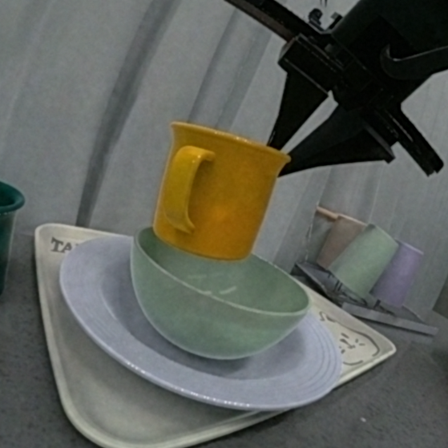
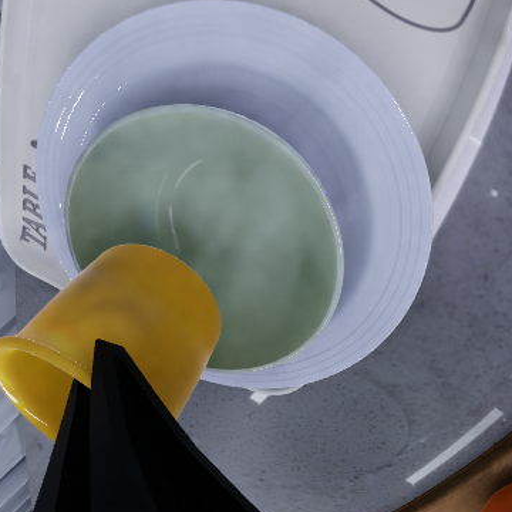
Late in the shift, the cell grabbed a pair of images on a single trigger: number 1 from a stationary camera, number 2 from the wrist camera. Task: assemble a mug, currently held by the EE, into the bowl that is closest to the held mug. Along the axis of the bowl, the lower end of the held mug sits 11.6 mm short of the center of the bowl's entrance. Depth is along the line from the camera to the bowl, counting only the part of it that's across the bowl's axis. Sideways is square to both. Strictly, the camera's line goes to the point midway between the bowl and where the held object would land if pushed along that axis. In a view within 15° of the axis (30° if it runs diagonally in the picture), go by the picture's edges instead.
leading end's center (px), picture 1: [201, 240]
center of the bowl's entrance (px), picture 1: [225, 263]
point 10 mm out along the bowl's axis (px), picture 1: [230, 250]
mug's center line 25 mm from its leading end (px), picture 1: [211, 205]
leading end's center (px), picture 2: [154, 304]
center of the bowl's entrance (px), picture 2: [188, 259]
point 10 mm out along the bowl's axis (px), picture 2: [179, 269]
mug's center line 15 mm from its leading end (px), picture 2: [139, 324]
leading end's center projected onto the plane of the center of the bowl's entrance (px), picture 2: [165, 291]
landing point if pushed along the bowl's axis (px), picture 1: [195, 255]

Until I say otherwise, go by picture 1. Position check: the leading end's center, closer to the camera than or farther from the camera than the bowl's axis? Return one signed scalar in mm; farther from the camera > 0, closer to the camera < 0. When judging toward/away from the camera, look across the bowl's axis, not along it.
-11.1

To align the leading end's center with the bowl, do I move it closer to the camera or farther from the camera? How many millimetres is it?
11.1 mm farther

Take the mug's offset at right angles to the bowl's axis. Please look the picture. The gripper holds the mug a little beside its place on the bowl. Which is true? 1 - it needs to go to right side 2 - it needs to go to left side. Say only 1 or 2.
1

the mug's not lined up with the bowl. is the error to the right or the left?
to the left

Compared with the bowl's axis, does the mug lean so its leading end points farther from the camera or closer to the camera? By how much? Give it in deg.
3.7° farther
